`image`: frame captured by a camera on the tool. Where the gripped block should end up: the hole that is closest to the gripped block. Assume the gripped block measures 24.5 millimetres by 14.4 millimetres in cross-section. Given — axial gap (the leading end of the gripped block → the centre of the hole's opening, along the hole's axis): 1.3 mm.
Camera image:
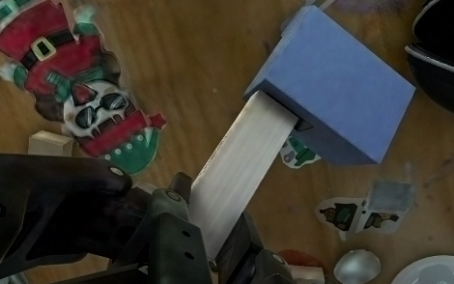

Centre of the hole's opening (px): (283, 113)
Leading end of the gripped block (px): (274, 106)
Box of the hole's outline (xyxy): [257, 93, 312, 131]
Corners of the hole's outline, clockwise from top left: (257, 101), (268, 93), (312, 126), (297, 131)
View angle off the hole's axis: 68 deg
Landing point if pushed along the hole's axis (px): (276, 104)
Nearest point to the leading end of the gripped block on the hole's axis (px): (282, 115)
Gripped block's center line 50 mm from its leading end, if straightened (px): (220, 192)

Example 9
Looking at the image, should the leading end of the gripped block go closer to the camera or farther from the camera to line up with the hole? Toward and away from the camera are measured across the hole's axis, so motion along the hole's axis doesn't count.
Farther

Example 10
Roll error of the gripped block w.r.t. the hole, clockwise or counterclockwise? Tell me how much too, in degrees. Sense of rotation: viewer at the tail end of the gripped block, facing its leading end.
Counterclockwise, 1 deg

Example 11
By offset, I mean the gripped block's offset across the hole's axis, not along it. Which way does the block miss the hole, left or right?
left

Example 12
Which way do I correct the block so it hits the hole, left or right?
right

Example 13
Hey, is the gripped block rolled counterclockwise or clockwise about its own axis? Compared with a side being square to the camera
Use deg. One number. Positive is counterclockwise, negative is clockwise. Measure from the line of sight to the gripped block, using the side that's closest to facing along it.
-10
